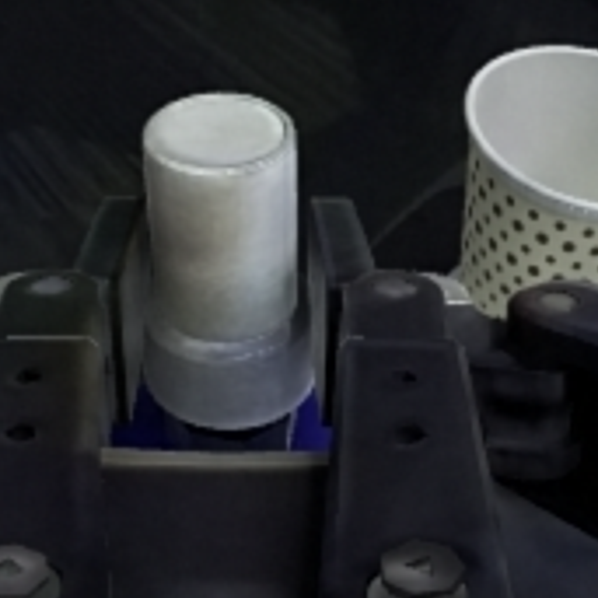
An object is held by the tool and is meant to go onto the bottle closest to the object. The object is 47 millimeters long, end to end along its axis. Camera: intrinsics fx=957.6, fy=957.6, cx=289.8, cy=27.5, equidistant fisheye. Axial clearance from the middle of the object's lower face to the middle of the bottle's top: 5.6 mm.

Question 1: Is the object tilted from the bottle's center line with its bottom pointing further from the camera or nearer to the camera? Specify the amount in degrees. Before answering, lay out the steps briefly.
If it were straight, the object would be seen about 39° from end-on
It's seen about 44° from end-on
Its top leans 44 - 39 = 5° further from the camera, so its bottom points nearer to the camera
=> 5 deg nearer

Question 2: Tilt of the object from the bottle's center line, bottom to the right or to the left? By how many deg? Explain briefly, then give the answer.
Bottom at (230, 366)
30 mm back along its center line: (223, 225)
If it were straight, that would be at (229, 237)
The difference has a component of 5.9 px to the left
At about 6.8 px/mm, that's 5.9 / 6.8 = 0.9 mm
Its top leans asin(0.9 / 30) = 2° that way, so its bottom points to the right
=> 2 deg right
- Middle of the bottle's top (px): (231, 388)
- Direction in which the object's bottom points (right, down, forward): [0.00, 0.90, 0.43]
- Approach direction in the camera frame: [-0.04, 0.86, 0.51]
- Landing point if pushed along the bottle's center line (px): (230, 386)
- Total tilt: 5 deg
